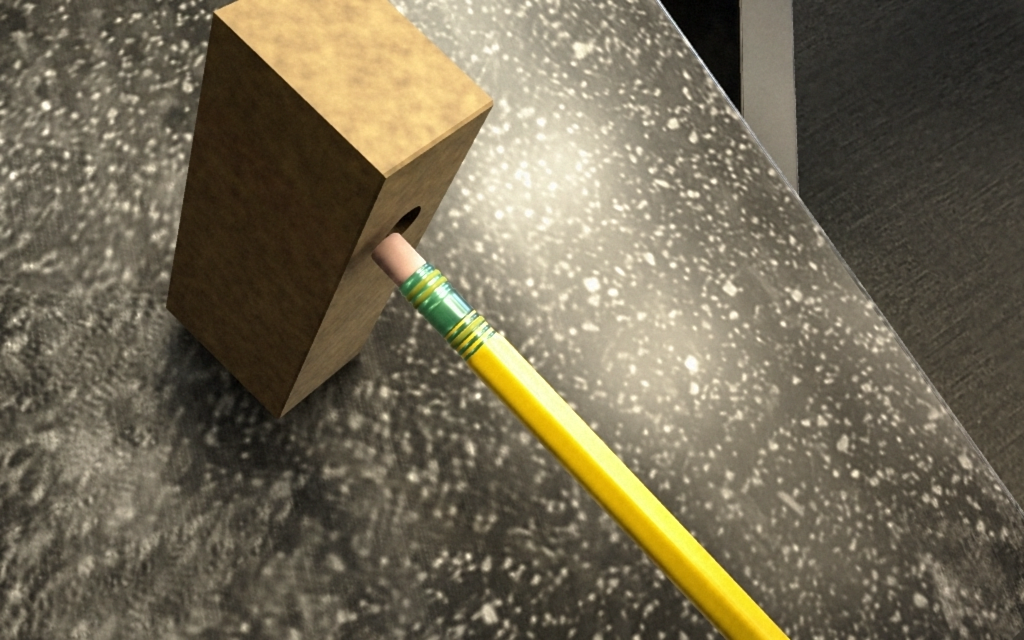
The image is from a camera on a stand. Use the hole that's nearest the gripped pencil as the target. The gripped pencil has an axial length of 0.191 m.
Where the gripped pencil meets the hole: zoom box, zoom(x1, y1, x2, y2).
zoom(240, 150, 530, 440)
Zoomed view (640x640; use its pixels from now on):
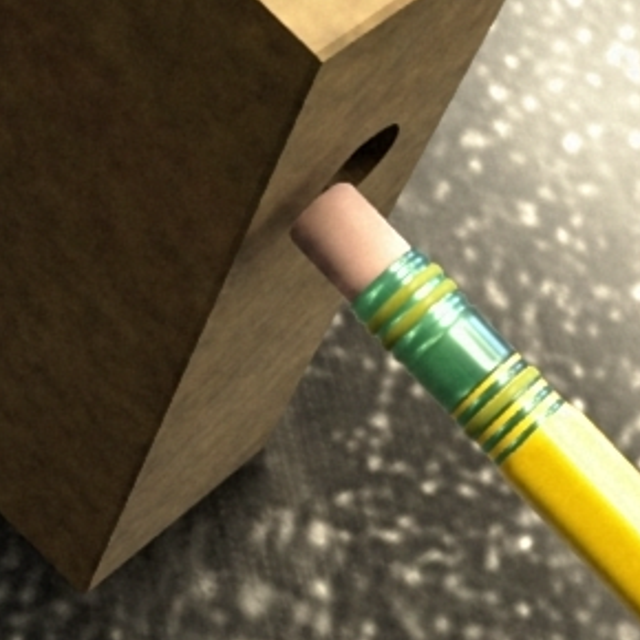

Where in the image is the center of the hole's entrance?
[359, 166]

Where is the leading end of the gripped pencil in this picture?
[315, 206]

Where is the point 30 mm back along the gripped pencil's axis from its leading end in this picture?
[588, 494]

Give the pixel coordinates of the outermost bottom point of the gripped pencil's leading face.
[285, 234]

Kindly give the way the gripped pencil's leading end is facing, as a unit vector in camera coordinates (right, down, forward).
[-0.69, -0.73, 0.01]

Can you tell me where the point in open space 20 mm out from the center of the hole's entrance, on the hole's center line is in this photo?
[539, 340]

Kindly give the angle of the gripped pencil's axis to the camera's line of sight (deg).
81.0 degrees

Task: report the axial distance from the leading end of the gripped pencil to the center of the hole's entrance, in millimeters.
1.5 mm

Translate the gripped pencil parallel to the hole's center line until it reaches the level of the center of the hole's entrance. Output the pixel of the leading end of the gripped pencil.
[301, 192]

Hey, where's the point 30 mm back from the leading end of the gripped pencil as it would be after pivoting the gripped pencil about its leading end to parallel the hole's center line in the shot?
[600, 482]

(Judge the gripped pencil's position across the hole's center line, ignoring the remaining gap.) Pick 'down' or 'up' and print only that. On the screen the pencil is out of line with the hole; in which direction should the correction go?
up

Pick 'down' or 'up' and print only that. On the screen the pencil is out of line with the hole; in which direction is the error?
down

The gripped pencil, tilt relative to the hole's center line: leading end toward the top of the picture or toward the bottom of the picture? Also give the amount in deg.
up, 2.5 degrees

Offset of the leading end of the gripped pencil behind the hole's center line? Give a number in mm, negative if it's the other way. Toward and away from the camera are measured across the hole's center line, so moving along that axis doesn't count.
-7.6

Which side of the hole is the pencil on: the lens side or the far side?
the lens side

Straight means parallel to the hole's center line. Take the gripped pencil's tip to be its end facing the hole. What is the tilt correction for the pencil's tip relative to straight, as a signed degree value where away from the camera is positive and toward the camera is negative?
+4.2°

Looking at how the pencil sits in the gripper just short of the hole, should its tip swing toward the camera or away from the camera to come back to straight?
Its tip should swing 4.2° away from the camera.

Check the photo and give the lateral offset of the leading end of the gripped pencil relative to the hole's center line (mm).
8.9 mm
